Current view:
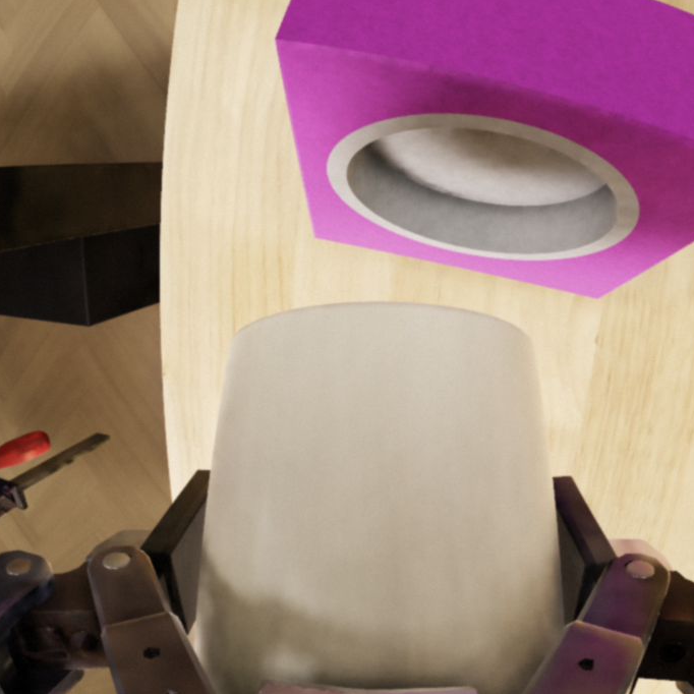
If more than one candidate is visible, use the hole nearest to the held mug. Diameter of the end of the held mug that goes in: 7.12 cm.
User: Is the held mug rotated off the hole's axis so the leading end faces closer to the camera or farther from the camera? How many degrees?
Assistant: 6° farther
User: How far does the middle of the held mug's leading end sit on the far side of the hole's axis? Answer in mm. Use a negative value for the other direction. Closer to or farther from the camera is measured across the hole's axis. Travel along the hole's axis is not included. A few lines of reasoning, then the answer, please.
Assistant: Leading end at (382, 351), hole at (480, 203)
Gap along the axis ≈ 45.7 mm
Pushed straight in, it lands at (418, 172)
Its miss has a component of 18.6 px closer to the camera
Scale that way ≈ 1.68 px/mm
Offset = 18.6 / 1.68 = 11.1 mm
So: -11.1
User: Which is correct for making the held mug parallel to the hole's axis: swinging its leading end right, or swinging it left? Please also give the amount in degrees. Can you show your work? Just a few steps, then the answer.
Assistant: Leading end at (382, 351)
50 mm back along its center line: (381, 575)
If it were straight, that would be at (339, 566)
The difference has a component of 43.9 px right
At about 4.57 px/mm, that's 43.9 / 4.57 = 9.6 mm
Its rear end leans asin(9.6 / 50) = 11° that way, so its leading end points left
So: 11° right
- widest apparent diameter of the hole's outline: 274 px
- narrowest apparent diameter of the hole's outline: 119 px
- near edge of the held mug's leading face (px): (375, 297)
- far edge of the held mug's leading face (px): (386, 383)
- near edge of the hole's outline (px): (502, 132)
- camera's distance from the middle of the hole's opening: 15.4 cm
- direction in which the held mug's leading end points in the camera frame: [0.00, -0.95, 0.32]
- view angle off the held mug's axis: 75°
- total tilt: 13°
